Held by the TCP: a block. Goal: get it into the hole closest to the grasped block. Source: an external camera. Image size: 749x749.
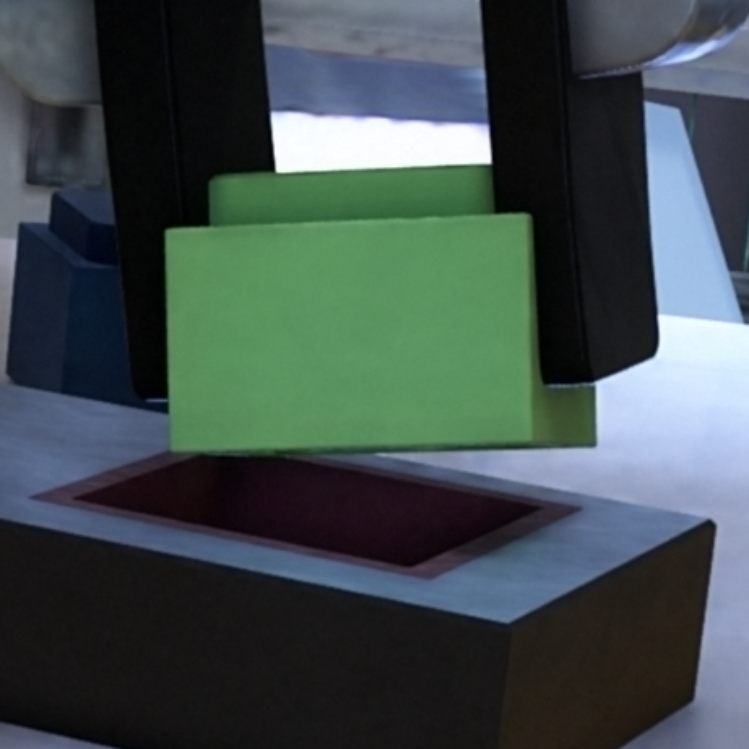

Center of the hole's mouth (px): [312, 503]
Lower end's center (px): [390, 450]
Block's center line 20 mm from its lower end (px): [385, 224]
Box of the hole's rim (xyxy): [68, 445, 545, 568]
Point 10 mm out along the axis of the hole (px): [324, 393]
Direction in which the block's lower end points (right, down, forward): [0.02, 1.00, 0.00]
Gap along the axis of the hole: 5.8 mm
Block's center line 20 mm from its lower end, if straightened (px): [415, 227]
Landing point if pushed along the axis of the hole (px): [383, 514]
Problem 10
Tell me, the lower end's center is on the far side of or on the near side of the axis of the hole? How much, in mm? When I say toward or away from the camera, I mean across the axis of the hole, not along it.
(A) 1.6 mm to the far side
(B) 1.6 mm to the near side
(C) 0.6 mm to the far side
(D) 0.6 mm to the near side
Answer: B
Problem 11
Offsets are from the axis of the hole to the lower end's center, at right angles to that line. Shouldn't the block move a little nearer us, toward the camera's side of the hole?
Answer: No
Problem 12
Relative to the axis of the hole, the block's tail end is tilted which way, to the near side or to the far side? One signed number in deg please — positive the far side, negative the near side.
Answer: 13
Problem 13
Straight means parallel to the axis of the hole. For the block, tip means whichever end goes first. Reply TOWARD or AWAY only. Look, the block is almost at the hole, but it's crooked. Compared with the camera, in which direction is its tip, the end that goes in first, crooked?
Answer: TOWARD
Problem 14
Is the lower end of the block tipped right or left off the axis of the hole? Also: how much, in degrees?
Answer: Right, 7 degrees
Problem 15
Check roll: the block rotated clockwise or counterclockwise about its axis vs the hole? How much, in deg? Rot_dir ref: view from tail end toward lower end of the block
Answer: Counterclockwise, 9 degrees
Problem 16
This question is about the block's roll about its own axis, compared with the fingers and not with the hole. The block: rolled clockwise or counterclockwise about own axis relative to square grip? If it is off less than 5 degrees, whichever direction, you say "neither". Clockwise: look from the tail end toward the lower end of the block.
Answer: Counterclockwise
